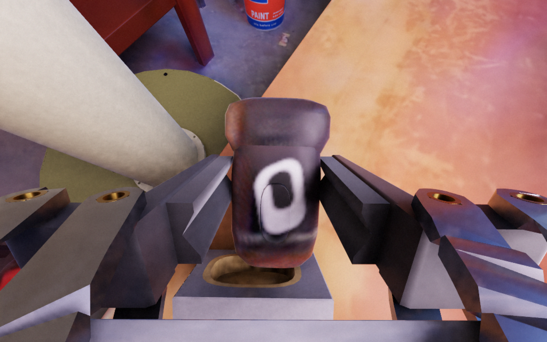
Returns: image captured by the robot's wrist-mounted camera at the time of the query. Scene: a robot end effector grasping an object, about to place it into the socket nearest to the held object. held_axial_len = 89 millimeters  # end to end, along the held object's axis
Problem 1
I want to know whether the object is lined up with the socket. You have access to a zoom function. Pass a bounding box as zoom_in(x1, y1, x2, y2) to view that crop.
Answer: zoom_in(150, 52, 440, 342)
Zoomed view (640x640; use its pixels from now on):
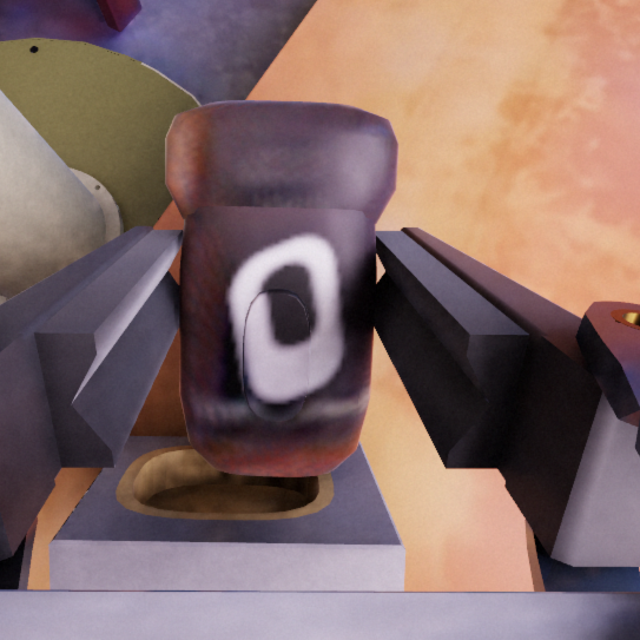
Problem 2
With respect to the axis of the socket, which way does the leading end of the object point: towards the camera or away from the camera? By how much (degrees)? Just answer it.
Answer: 1 deg away
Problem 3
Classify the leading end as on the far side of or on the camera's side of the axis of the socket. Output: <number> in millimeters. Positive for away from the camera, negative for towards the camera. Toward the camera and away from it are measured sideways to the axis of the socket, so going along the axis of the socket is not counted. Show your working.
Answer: Leading end at (272, 461), socket at (227, 477)
Gap along the axis ≈ 0.4 mm
Pushed straight in, it lands at (272, 462)
Its miss has a component of 13.9 px away from the camera
Scale that way ≈ 2.31 px/mm
Offset = 13.9 / 2.31 = 6.0 mm
=> 6.0
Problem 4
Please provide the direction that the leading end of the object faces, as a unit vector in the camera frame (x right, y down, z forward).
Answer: [-0.03, 0.99, 0.10]
